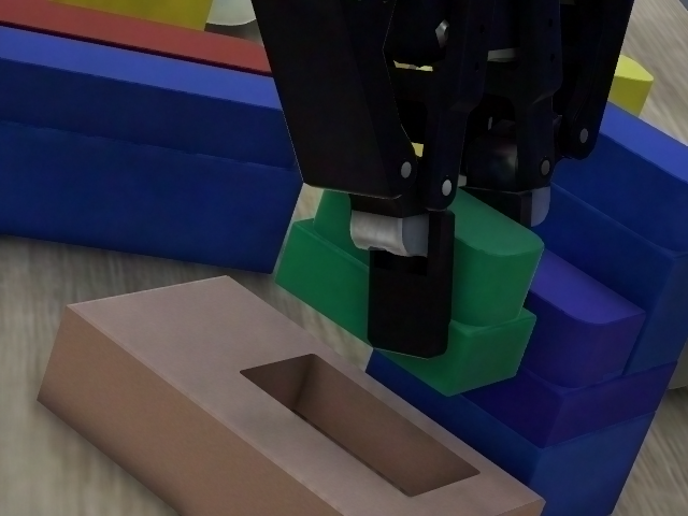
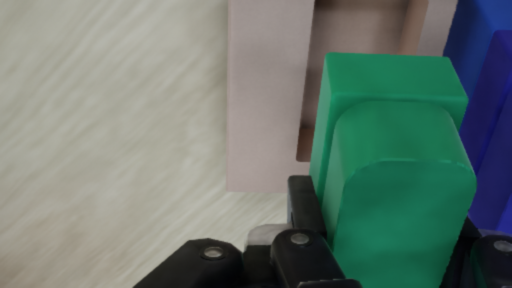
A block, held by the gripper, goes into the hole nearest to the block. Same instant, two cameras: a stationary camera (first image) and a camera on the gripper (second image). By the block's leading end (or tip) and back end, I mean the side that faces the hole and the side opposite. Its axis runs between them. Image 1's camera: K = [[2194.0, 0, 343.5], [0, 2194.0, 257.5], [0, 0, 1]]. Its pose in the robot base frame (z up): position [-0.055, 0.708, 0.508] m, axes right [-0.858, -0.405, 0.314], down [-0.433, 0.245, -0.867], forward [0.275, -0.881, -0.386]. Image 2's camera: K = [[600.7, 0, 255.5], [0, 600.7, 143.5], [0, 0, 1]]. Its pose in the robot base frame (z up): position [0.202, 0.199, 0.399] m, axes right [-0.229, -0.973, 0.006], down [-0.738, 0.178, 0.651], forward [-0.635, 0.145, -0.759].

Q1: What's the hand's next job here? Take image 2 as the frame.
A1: It's lined up and straight, so slide it straight in.
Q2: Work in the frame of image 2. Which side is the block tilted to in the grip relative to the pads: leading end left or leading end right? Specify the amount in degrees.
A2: 0°
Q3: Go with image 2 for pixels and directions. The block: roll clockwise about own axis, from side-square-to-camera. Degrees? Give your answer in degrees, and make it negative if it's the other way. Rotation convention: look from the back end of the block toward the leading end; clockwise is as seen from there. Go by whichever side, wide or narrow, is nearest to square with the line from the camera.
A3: 18
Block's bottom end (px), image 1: (393, 328)
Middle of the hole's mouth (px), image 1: (359, 421)
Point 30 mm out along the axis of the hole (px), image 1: (395, 327)
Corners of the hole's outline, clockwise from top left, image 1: (237, 371), (313, 352), (482, 473), (409, 498)
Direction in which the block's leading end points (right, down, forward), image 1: [-0.29, 0.87, 0.39]
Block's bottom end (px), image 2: (367, 149)
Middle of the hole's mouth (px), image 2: (355, 89)
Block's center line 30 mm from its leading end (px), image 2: (384, 229)
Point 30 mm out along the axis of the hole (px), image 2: (369, 150)
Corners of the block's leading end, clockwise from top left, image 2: (324, 51), (450, 56), (401, 227), (301, 224)
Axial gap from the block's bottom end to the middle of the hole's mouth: 29.6 mm
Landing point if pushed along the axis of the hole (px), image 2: (354, 89)
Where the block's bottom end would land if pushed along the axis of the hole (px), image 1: (358, 422)
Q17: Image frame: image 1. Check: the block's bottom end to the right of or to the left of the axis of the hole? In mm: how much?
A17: Left, 0.3 mm
